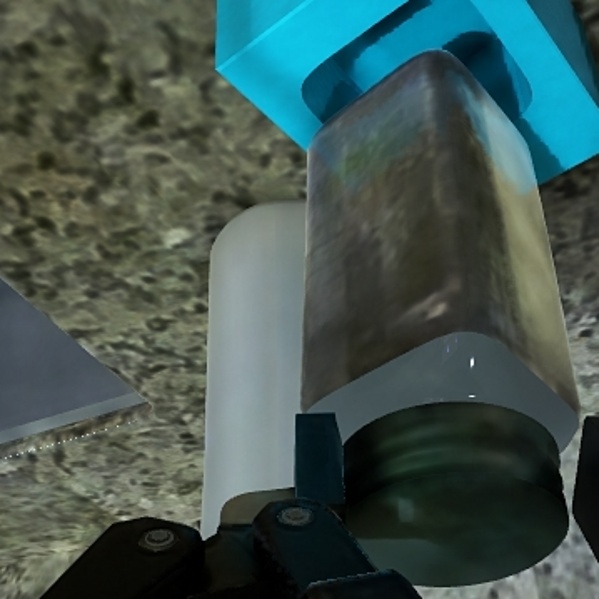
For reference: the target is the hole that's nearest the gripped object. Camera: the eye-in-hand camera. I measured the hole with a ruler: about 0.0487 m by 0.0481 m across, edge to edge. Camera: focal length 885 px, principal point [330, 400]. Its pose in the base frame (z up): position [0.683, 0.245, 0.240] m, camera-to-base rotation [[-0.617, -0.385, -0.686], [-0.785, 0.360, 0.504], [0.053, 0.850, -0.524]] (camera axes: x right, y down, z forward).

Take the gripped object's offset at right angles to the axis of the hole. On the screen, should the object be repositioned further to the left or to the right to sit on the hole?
It should be repositioned further to the right.

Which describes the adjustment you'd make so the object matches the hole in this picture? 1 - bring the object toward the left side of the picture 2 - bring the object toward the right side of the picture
2

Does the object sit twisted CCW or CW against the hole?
It sits twisted 3° CCW.

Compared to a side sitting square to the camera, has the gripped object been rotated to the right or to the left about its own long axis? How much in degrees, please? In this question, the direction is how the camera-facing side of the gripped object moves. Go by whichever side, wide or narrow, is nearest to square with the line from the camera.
31° left

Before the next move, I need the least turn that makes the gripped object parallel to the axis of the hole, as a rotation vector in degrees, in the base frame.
[-2, -6, 0]

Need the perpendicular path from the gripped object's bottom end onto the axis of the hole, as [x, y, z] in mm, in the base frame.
[8.9, -6.6, 0.0]

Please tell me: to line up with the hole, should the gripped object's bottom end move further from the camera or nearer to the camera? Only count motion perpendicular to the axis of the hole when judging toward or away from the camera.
nearer

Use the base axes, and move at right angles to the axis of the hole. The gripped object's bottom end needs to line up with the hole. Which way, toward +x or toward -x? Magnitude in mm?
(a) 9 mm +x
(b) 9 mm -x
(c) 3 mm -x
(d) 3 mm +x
a

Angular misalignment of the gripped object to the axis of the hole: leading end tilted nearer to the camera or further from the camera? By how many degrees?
6° further

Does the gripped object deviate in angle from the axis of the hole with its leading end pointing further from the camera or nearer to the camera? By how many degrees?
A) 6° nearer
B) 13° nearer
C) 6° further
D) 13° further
C

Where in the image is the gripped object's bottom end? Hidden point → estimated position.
[418, 144]

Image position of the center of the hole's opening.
[418, 95]

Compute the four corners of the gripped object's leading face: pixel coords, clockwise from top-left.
[296, 139], [438, 31], [537, 150], [401, 236]

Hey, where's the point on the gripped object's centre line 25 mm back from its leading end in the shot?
[425, 207]

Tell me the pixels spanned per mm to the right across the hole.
3.9

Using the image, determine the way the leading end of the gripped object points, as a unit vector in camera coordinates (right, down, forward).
[-0.01, -0.79, 0.61]

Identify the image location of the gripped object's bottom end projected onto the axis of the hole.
[420, 111]

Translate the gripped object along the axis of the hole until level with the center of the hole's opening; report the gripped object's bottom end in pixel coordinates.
[416, 129]

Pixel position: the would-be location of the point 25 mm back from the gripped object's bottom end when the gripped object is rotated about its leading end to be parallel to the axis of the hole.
[428, 215]
